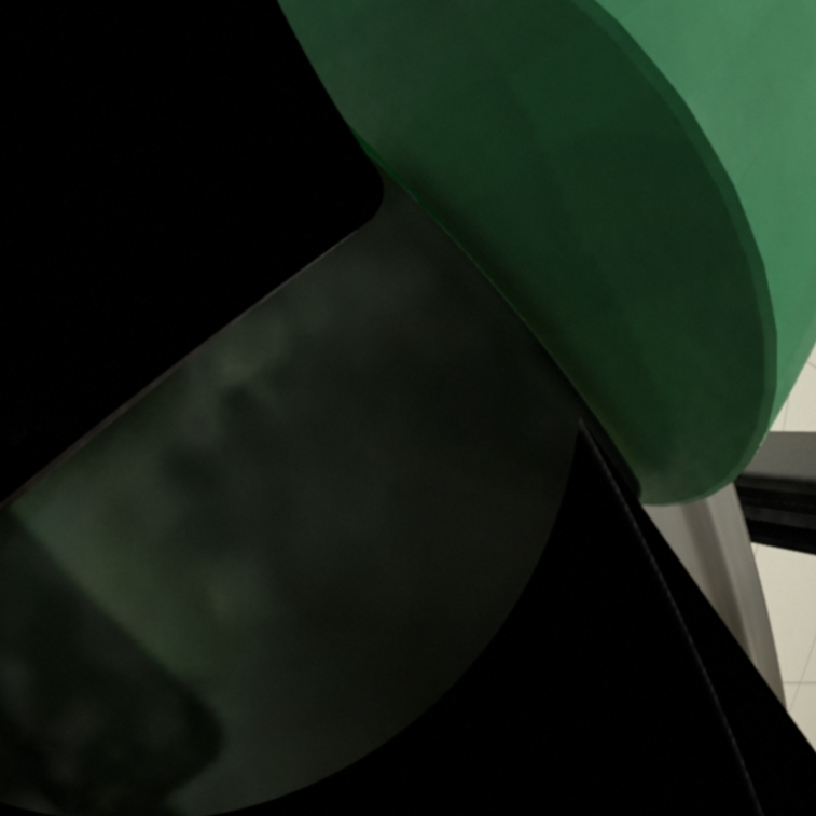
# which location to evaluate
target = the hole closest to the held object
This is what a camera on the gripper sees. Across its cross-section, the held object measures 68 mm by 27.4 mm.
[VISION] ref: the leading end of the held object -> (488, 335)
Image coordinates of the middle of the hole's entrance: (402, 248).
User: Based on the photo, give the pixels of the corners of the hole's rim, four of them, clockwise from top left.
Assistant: (261, 35), (599, 410), (500, 411), (243, 129)

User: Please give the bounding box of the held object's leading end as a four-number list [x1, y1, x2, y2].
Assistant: [323, 133, 660, 487]

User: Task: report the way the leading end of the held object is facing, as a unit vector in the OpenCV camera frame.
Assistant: [0.69, -0.67, 0.26]

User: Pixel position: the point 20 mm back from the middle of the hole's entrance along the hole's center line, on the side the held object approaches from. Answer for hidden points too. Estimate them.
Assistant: (314, 330)

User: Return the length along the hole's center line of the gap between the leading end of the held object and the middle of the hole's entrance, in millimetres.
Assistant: 2.1 mm

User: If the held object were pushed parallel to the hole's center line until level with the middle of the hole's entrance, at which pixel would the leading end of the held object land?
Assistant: (497, 326)

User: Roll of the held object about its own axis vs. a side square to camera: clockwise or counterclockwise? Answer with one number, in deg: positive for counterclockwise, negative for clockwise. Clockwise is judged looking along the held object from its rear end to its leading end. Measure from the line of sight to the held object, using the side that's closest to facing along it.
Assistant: -14.7

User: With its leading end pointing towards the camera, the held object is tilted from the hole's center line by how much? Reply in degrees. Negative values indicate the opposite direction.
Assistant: -3.2

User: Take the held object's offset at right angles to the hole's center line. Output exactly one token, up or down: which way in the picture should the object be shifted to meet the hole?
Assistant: up

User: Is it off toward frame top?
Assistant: No

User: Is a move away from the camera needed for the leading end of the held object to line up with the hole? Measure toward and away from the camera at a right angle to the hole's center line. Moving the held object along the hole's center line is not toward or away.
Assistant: yes

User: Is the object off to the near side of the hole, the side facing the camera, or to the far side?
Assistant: near

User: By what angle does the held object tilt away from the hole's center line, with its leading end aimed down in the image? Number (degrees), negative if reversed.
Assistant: 0.0
